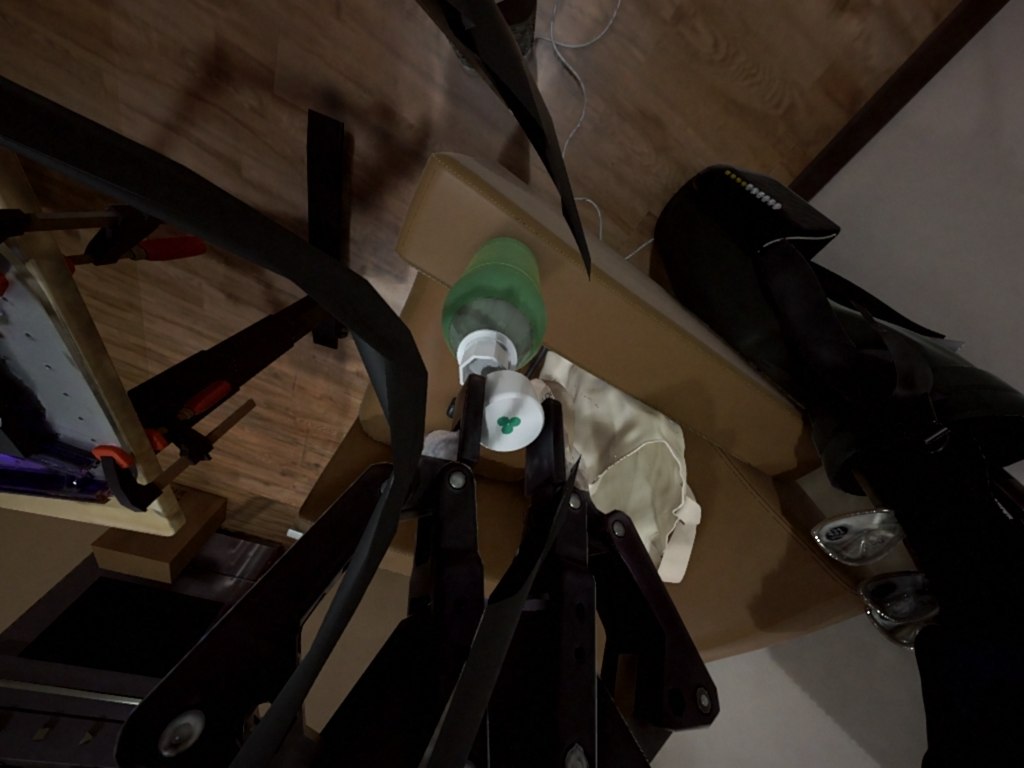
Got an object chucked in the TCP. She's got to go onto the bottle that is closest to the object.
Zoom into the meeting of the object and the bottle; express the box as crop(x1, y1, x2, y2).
crop(400, 350, 570, 520)
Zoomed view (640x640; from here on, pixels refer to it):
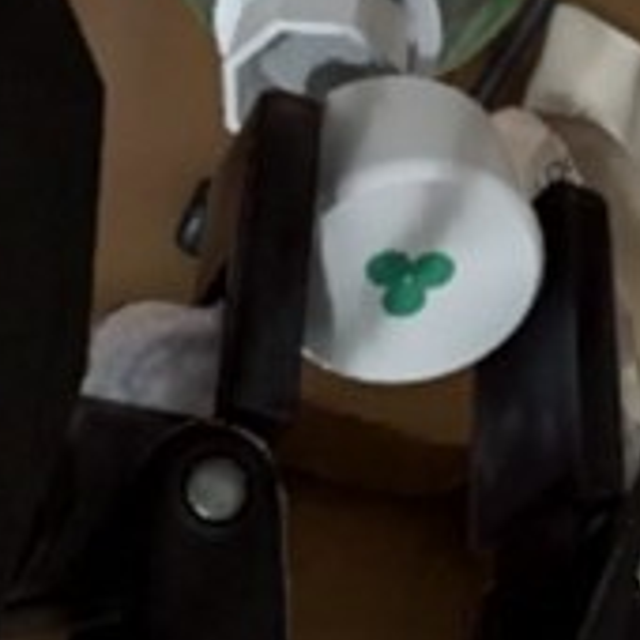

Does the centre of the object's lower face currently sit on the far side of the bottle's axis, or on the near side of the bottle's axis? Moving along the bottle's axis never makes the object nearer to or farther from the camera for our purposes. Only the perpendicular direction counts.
Far side

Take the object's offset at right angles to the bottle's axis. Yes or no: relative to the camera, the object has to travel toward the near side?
Yes

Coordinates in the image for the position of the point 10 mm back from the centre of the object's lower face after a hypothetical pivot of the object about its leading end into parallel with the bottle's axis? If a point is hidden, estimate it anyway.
[382, 238]

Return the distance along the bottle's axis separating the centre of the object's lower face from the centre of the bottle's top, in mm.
14

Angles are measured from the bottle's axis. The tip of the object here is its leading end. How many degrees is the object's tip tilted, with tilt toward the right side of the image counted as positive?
-10°

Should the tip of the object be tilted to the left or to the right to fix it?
The tip should be tilted to the right.

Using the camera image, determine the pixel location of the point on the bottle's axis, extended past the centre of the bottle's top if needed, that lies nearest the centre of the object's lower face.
[301, 165]

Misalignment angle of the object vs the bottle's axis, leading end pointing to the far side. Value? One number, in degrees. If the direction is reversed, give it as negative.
4

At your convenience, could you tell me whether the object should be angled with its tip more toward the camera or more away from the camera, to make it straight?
Toward

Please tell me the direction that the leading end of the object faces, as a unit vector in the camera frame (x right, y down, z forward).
[-0.16, -0.52, 0.84]

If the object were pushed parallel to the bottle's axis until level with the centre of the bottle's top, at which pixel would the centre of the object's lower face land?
[392, 119]

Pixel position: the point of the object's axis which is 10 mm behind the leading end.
[399, 235]

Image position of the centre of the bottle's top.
[313, 101]

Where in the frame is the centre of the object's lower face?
[387, 185]
